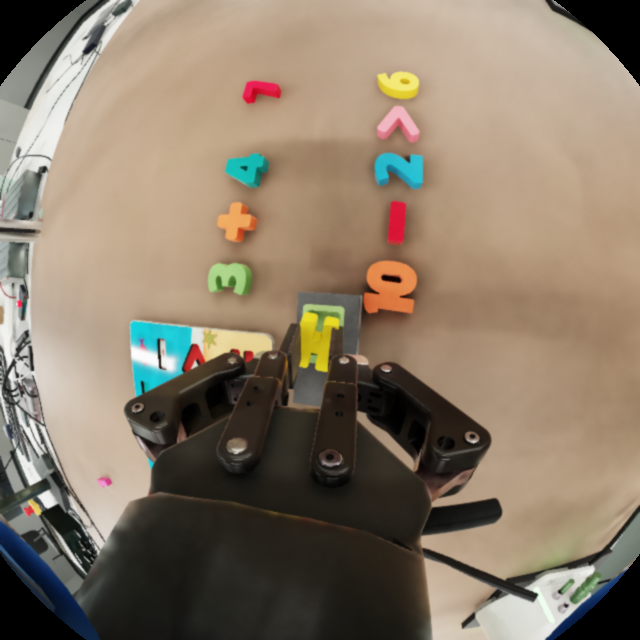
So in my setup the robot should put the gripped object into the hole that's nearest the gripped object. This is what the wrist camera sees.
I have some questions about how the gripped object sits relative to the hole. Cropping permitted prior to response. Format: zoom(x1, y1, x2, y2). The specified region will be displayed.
zoom(250, 290, 350, 390)
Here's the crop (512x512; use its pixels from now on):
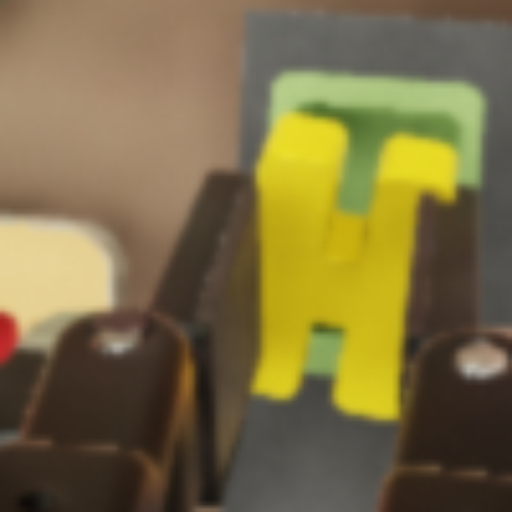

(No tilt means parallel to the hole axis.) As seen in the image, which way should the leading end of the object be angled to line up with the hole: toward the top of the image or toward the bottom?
bottom

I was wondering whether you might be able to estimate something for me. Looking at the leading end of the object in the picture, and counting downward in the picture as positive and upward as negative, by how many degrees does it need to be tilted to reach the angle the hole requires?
+18°

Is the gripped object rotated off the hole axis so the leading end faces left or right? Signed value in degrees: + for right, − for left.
-6

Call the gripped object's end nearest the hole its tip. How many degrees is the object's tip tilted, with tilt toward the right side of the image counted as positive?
-6°

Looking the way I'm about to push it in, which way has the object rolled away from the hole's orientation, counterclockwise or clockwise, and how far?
Clockwise, 9°.

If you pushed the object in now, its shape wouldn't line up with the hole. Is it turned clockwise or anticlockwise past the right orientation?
It's turned clockwise past it.

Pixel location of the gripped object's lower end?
(346, 244)

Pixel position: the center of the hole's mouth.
(368, 231)

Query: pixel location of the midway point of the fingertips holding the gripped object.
(343, 256)

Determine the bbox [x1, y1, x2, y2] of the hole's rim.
[279, 102, 461, 358]

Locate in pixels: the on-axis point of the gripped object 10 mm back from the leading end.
(337, 283)

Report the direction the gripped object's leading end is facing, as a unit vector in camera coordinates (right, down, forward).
[0.09, -0.40, 0.91]

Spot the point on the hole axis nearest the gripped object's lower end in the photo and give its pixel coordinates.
(344, 248)

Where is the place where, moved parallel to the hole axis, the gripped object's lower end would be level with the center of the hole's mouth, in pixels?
(369, 227)

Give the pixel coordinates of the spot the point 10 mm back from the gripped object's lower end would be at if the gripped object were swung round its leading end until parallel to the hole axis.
(328, 257)
